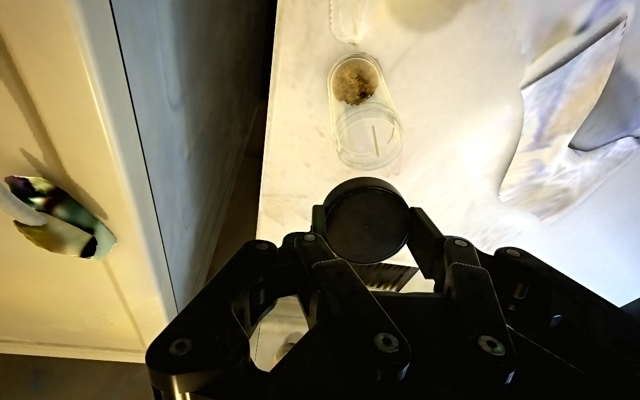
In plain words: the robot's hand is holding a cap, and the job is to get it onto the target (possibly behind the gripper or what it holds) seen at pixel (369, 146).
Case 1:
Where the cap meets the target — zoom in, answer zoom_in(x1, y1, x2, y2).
zoom_in(260, 100, 500, 340)
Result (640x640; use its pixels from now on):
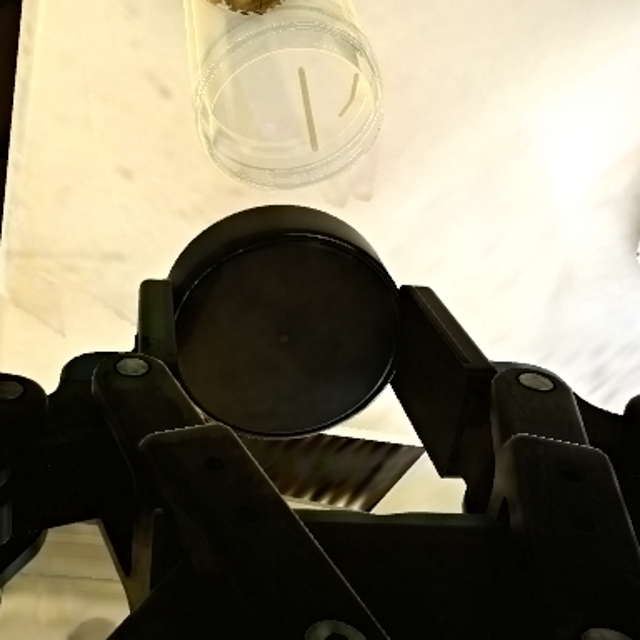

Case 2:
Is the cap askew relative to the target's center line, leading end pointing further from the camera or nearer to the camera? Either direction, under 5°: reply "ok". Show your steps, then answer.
Leading end at (274, 309)
10 mm back along its center line: (281, 333)
If it were straight, that would be at (279, 344)
The difference has a component of 9.5 px nearer to the camera
At about 3.09 px/mm, that's 9.5 / 3.09 = 3.1 mm
Its rear end leans asin(3.1 / 10) = 18° that way, so its leading end points further from the camera
=> further

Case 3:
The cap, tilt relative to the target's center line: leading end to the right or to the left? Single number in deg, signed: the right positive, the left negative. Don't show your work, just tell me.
-5

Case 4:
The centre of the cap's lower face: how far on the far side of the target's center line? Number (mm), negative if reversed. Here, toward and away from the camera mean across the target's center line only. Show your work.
Leading end at (274, 309), target at (291, 124)
Gap along the axis ≈ 43.9 mm
Pushed straight on, it lands at (257, 184)
Its miss has a component of 52.7 px further from the camera
Scale that way ≈ 3.2 px/mm
Offset = 52.7 / 3.2 = 16.5 mm
=> 16.5
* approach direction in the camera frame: [0.00, -0.70, 0.71]
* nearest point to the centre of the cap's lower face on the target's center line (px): (316, 248)
